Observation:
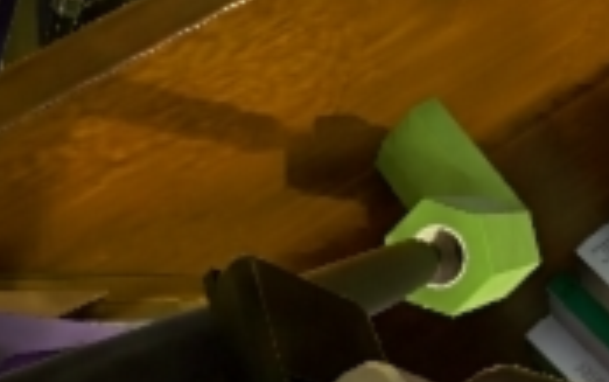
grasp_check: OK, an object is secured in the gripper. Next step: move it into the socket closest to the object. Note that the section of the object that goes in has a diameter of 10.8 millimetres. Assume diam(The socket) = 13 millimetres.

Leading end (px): (429, 255)
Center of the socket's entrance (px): (437, 256)
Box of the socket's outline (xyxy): [411, 228, 464, 285]
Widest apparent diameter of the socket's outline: 57 px
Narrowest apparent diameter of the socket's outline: 53 px
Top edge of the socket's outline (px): (432, 228)
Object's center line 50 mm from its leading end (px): (331, 299)
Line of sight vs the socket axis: 22.5 deg
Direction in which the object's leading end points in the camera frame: [0.21, -0.13, 0.97]
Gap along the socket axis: 8.0 mm
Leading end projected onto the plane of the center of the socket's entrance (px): (443, 253)
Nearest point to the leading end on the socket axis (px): (423, 259)
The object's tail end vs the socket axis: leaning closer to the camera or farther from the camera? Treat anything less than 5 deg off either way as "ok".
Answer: ok
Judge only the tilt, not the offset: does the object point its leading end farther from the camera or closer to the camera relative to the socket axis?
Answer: Farther
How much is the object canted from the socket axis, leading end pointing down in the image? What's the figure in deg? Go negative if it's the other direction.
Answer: -4.8
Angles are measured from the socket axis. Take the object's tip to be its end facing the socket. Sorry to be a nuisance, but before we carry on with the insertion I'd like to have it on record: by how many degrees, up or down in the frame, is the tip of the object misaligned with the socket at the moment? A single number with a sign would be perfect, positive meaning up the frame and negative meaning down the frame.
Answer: +4.8°
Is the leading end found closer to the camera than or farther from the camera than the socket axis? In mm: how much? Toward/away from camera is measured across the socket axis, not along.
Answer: Closer, 1.6 mm
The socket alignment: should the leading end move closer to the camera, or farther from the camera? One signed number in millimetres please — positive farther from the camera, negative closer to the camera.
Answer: 1.6
